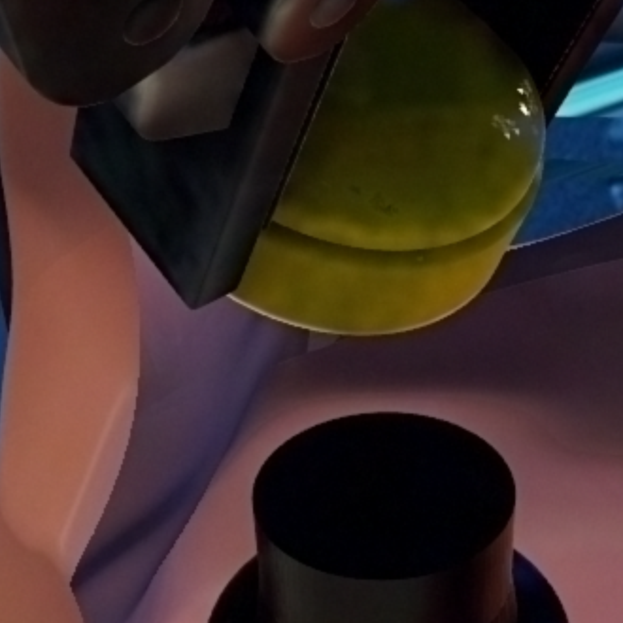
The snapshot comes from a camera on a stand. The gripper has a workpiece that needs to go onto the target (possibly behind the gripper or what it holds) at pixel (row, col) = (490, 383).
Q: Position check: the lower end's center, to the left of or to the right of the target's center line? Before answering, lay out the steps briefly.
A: Lower end at (327, 186), target at (383, 490)
Gap along the axis ≈ 37.0 mm
Pushed straight on, it lands at (340, 458)
Its miss has a component of 41.9 px left
Scale that way ≈ 8.2 px/mm
Offset = 41.9 / 8.2 = 5.1 mm
So: Left

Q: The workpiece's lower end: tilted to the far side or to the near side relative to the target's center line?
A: Far side

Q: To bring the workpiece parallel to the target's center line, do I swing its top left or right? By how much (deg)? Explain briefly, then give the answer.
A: Lower end at (327, 186)
10 mm back along its center line: (349, 116)
If it were straight, that would be at (323, 97)
The difference has a component of 25.7 px right
At about 9.82 px/mm, that's 25.7 / 9.82 = 2.6 mm
Its top leans asin(2.6 / 10) = 15° that way, so its lower end points left
So: Left, 15 degrees

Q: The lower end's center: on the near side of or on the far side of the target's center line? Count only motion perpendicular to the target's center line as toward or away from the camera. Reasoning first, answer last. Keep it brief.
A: Lower end at (327, 186), target at (383, 490)
Gap along the axis ≈ 37.0 mm
Pushed straight on, it lands at (340, 458)
Its miss has a component of 33.5 px to the far side
Scale that way ≈ 5.15 px/mm
Offset = 33.5 / 5.15 = 6.5 mm
So: Far side

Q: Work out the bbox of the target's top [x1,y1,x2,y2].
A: [252, 412, 515, 580]

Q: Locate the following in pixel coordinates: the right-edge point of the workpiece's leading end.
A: (505, 213)

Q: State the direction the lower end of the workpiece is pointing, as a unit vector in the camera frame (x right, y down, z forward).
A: [-0.21, 0.50, 0.84]

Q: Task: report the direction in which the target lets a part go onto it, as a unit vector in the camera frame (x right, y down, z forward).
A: [0.05, 0.74, 0.67]
